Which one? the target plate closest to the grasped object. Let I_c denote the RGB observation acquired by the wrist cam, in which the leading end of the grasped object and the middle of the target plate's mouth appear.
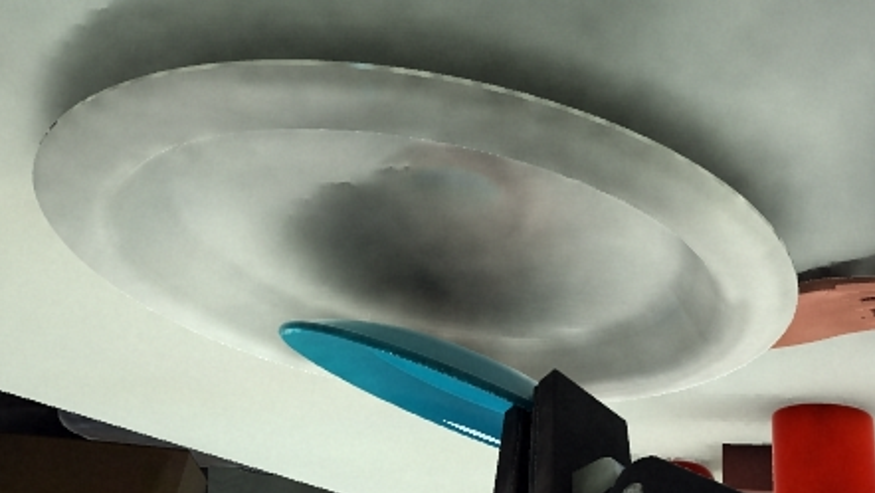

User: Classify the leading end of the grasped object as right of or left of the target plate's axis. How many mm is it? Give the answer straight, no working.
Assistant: right, 15.7 mm

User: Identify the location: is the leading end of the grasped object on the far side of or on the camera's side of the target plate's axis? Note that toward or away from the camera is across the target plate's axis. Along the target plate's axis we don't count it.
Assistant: far side

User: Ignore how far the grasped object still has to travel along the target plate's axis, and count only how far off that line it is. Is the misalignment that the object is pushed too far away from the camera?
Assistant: Yes

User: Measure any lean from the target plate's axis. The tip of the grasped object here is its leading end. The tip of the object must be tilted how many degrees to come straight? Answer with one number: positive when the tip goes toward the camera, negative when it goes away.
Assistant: -7°

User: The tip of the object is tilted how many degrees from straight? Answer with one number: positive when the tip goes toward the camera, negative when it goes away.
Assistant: +7°

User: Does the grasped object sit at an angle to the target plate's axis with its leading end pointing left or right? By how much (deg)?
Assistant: right, 14 degrees

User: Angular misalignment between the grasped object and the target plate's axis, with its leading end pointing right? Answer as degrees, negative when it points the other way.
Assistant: 14

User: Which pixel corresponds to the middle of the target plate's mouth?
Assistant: (414, 304)

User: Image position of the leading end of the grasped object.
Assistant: (465, 372)

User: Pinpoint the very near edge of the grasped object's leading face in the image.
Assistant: (471, 346)

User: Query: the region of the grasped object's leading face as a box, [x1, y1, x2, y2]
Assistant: [346, 315, 588, 424]

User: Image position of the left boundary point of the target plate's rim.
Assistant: (116, 257)

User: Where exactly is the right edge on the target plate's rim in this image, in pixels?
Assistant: (704, 350)

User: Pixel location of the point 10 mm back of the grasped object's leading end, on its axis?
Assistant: (451, 408)

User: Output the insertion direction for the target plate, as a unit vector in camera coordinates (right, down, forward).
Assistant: [0.13, -0.88, 0.45]

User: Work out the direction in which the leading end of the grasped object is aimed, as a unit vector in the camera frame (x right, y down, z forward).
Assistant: [0.37, -0.87, 0.34]

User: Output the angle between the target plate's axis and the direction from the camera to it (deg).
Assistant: 69 degrees

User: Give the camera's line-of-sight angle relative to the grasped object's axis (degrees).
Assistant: 80 degrees

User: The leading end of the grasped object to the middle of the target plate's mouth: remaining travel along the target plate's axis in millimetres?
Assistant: 9.8 mm

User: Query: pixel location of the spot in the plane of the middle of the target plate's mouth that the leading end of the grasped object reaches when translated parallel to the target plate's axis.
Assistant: (470, 338)
